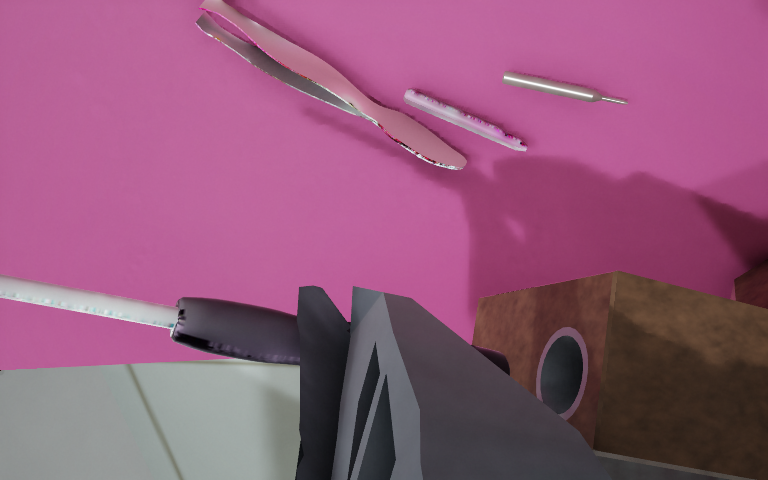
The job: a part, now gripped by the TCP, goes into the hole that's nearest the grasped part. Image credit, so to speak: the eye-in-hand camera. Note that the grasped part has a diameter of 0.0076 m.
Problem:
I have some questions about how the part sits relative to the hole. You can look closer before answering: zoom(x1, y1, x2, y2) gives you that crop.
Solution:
zoom(460, 280, 660, 480)
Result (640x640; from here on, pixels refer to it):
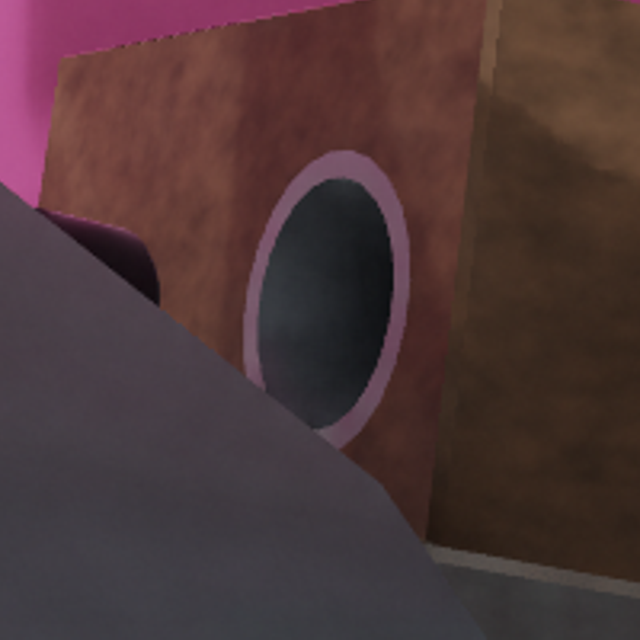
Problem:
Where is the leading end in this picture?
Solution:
(121, 308)
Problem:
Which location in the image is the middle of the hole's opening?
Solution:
(322, 302)
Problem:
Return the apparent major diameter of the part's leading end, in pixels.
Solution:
160
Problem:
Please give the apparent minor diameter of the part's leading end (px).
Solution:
87
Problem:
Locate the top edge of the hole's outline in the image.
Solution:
(345, 175)
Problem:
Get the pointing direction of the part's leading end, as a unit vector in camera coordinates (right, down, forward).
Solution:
[0.89, 0.22, 0.41]
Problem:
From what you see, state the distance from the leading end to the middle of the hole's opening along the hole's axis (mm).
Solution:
10
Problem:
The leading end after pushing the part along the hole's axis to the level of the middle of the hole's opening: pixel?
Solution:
(317, 348)
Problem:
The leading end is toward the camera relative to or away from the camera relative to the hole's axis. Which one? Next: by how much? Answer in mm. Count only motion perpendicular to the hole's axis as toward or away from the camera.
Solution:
0 mm
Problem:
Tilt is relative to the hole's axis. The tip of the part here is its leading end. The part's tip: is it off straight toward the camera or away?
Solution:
Away, by 7°.
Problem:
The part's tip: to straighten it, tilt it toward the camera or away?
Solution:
Toward, by 7°.
